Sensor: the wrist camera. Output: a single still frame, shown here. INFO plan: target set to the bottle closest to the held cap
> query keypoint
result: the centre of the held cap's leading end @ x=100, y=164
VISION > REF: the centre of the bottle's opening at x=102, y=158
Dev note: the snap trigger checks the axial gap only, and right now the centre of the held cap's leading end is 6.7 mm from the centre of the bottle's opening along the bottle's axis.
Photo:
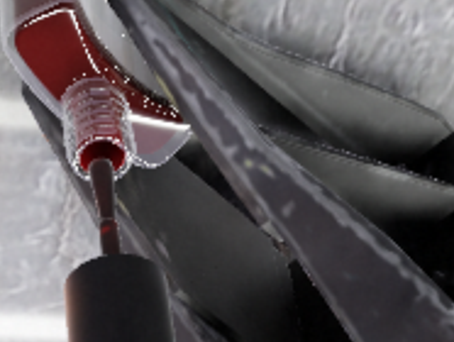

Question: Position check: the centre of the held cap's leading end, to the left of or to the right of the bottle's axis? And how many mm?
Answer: left, 0.3 mm
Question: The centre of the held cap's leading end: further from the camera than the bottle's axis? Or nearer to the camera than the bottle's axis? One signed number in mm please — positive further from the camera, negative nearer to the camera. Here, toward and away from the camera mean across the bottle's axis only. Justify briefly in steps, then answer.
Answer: Leading end at x=100, y=164, bottle at x=102, y=158
Gap along the axis ≈ 6.7 mm
Pushed straight in, it lands at x=97, y=136
Its miss has a component of 22.3 px nearer to the camera
Scale that way ≈ 4.65 px/mm
Offset = 22.3 / 4.65 = 4.8 mm
=> -4.8
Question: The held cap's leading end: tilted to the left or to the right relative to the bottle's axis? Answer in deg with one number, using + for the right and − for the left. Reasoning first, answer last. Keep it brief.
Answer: Leading end at x=100, y=164
30 mm back along its center line: x=117, y=314
If it were straight, that would be at x=116, y=306
The difference has a component of 0.2 px to the right
At about 7.04 px/mm, that's 0.2 / 7.04 = 0.0 mm
Its back end leans asin(0.0 / 30) = 0° that way
=> 0
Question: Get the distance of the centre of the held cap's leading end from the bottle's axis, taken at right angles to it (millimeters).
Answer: 4.8 mm
